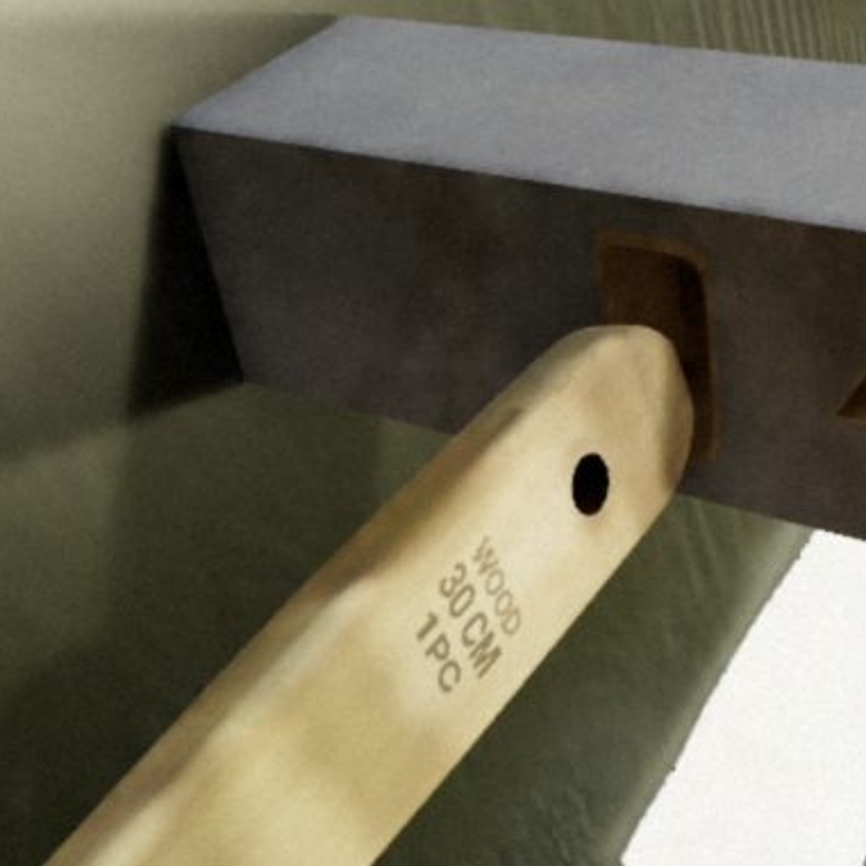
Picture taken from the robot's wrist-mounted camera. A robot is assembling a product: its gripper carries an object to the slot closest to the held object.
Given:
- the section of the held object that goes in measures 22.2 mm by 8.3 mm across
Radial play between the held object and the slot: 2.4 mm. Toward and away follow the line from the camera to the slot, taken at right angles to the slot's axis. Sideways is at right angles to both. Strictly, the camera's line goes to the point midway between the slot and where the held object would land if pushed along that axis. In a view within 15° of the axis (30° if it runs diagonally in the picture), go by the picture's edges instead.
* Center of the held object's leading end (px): (660, 371)
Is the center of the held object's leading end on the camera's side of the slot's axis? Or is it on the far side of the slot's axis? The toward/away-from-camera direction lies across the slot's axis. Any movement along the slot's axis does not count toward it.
Camera's side
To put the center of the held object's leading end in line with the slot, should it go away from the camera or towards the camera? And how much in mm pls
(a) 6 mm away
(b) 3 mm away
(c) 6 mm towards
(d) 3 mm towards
b
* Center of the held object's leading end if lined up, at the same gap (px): (638, 375)
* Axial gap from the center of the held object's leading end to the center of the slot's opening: 5 mm
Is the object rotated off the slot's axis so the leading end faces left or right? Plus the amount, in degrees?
1 degree left
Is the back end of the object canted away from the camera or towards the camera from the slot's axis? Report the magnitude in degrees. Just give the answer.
1 degree away
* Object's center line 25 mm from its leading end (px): (547, 502)
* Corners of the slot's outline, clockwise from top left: (598, 241), (703, 259), (716, 458), (620, 435)
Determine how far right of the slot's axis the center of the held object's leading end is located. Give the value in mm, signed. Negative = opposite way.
2
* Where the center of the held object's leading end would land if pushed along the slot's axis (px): (680, 349)
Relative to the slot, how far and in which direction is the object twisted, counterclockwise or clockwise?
It's twisted 13° counterclockwise.
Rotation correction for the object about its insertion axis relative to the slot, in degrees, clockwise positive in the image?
+13
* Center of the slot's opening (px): (658, 353)
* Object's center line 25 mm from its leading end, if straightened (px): (546, 499)
